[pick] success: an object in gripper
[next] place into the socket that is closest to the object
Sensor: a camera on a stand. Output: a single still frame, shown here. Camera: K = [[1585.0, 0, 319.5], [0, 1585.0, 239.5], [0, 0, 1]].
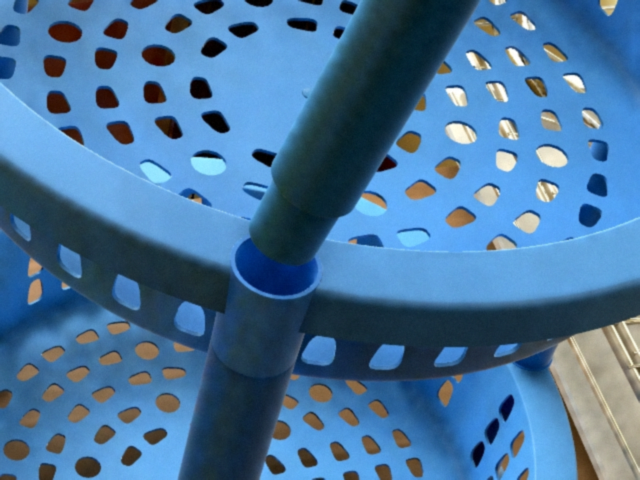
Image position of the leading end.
(281, 239)
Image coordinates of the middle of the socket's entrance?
(276, 264)
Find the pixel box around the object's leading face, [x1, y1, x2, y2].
[247, 213, 315, 266]
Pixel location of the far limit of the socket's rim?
(284, 236)
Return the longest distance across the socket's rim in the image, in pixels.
82 px
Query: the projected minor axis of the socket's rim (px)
58 px
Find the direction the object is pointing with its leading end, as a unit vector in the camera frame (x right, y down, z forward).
[-0.41, 0.68, 0.61]
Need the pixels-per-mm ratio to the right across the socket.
4.2
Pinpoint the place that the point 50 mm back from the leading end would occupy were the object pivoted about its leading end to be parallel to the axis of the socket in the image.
(325, 76)
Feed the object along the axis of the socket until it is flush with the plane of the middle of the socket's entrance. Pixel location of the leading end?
(275, 262)
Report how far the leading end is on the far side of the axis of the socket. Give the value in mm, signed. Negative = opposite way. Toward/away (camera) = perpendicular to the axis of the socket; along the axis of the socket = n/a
+0.3
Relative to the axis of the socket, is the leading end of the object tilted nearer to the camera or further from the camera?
nearer
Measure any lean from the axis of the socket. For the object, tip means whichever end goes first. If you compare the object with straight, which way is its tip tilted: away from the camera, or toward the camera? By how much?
Toward the camera, 6 degrees
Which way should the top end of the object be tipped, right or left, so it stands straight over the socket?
It should be tipped left.
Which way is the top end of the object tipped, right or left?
It's tipped right.
